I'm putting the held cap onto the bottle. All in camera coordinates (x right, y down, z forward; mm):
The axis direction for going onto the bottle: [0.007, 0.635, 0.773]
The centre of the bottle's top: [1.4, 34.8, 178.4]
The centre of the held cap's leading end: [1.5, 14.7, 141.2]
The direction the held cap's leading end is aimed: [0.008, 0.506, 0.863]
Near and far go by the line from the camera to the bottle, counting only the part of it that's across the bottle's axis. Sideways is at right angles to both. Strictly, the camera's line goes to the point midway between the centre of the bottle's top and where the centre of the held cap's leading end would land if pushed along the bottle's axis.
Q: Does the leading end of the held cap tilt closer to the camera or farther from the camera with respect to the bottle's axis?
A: farther
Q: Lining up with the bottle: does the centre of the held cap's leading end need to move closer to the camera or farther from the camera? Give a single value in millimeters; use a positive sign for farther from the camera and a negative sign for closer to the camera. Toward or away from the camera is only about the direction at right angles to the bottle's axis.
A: 8.1
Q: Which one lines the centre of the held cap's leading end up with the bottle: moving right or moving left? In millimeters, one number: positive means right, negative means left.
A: -0.5
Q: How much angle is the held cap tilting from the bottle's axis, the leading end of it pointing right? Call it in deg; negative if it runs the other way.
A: 0
